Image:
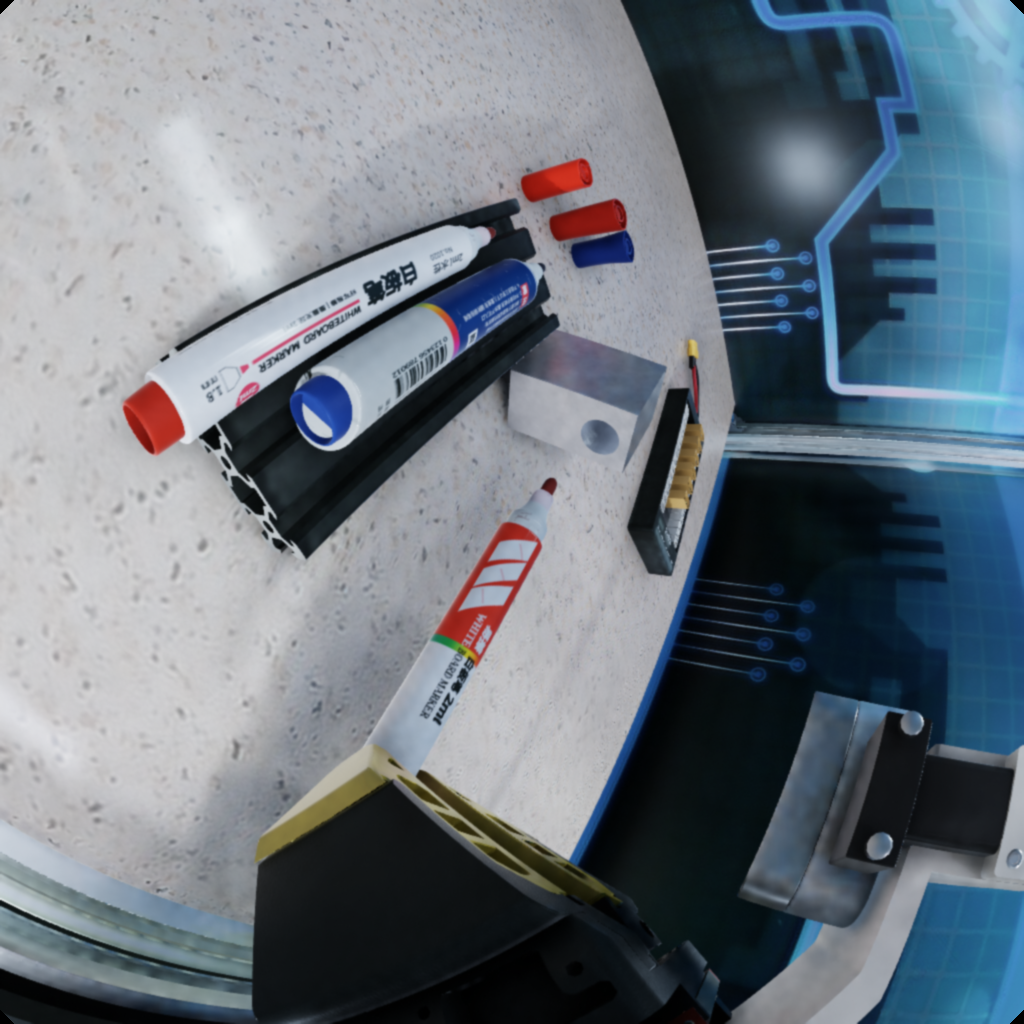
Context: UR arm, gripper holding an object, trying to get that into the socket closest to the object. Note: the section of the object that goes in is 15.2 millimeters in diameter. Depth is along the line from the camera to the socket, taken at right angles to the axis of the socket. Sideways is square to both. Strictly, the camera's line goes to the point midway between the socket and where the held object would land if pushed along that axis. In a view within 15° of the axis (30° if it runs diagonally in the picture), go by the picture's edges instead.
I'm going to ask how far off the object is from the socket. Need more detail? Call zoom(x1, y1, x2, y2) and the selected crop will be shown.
zoom(410, 340, 690, 620)
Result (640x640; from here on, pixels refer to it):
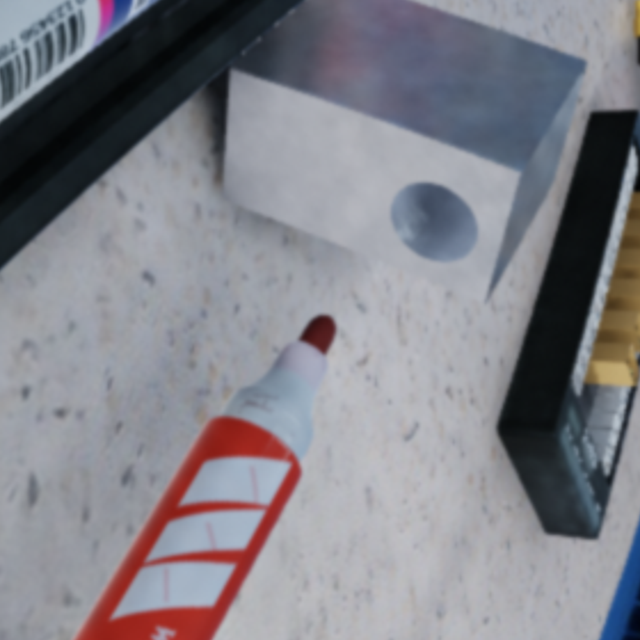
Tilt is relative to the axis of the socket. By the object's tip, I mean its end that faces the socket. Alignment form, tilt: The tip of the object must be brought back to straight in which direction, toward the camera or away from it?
The tip must be brought back 7.0° away from the camera.
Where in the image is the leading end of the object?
(328, 317)
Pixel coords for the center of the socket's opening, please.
(433, 223)
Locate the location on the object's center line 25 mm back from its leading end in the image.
(256, 444)
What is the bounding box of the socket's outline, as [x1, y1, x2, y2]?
[390, 182, 477, 262]
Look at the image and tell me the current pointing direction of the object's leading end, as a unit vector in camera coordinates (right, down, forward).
[0.45, -0.74, 0.50]
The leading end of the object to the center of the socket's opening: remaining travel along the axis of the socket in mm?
34 mm
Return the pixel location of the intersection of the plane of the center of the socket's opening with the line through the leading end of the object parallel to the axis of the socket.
(413, 201)
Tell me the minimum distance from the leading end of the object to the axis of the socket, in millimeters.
5
